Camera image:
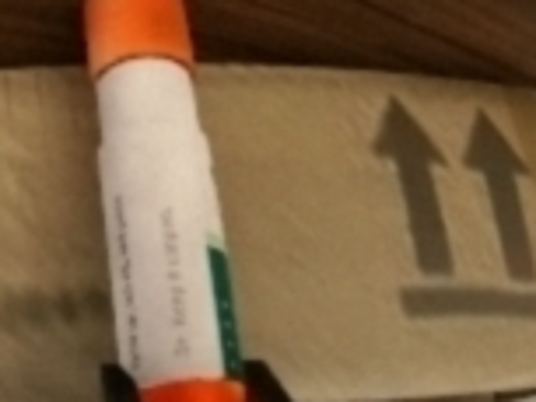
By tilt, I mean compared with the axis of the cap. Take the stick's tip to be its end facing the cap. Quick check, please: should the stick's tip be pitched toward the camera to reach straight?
Yes
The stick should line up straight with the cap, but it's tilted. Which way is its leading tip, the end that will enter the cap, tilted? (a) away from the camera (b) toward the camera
a
